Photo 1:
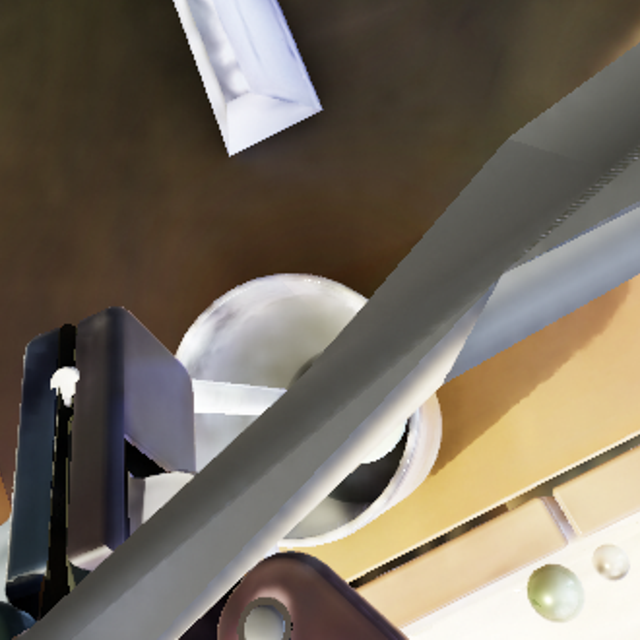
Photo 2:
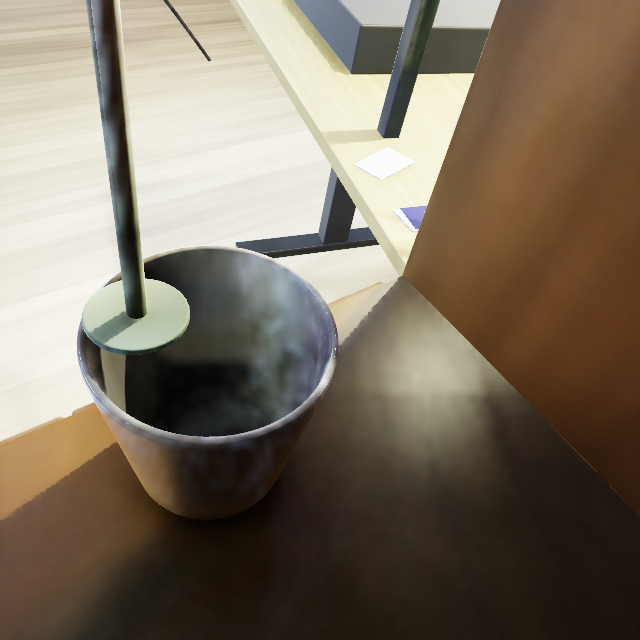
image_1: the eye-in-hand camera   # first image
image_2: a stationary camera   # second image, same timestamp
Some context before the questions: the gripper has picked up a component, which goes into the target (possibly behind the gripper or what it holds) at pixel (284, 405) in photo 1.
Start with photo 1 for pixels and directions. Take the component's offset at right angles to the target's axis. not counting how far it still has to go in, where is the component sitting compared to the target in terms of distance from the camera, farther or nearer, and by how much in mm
nearer, 18.7 mm
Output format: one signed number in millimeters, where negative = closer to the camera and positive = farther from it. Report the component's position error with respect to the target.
-18.7
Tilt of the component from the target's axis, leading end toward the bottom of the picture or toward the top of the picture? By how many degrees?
3° up
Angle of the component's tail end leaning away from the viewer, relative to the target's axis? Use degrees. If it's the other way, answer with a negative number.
-1
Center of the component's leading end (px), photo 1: [354, 407]
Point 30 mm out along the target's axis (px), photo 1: [239, 394]
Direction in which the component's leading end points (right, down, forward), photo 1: [0.45, 0.21, 0.87]
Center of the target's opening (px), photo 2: [213, 328]
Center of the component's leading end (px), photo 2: [137, 317]
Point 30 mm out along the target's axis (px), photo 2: [215, 242]
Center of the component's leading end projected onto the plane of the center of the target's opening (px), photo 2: [138, 325]
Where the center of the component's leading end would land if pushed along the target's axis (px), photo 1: [358, 409]
